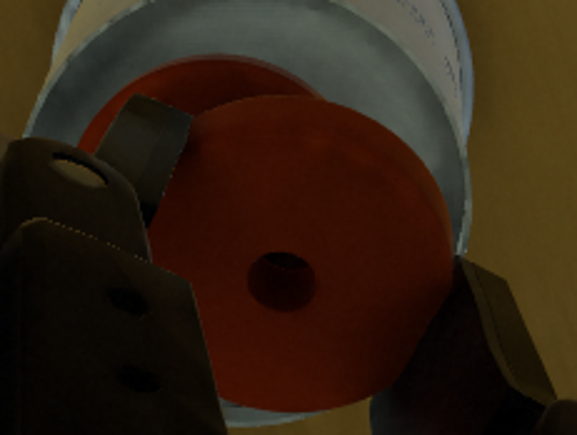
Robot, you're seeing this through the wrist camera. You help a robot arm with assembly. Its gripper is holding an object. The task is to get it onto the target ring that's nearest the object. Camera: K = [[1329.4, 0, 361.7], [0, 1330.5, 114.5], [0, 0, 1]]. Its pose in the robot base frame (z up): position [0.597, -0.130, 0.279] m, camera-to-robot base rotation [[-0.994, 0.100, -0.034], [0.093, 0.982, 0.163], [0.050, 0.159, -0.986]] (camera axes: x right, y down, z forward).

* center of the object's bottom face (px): (291,236)
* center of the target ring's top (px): (215,213)
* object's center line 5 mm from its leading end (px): (286,258)
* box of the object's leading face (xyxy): [133, 90, 452, 367]
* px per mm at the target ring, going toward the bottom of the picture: 8.0
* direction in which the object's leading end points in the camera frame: [0.07, -0.44, 0.90]
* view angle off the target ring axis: 14 degrees

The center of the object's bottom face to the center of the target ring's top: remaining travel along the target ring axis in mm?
Hard to tell when looking along the axis: probably 0 to 12 mm. A side view would help.
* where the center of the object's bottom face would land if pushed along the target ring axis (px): (292,217)

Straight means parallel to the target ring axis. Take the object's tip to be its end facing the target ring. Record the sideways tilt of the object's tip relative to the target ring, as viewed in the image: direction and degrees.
Right, 7°

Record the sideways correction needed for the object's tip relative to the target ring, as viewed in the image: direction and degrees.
Left, 7°

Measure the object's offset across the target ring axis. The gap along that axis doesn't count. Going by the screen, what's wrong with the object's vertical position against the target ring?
It's low

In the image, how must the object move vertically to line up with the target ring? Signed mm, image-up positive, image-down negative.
+0.7 mm

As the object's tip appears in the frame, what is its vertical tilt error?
Tip tilted up

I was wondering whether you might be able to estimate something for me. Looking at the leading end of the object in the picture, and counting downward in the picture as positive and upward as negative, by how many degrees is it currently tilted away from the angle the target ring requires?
-17°

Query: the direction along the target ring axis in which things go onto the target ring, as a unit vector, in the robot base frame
[0.00, 0.00, -1.00]

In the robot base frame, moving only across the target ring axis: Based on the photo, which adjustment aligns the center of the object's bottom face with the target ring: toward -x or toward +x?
+x

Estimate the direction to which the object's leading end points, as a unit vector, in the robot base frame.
[-0.14, -0.27, -0.95]

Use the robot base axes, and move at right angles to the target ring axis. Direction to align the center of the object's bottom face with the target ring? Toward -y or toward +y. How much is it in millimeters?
-y, 1.5 mm
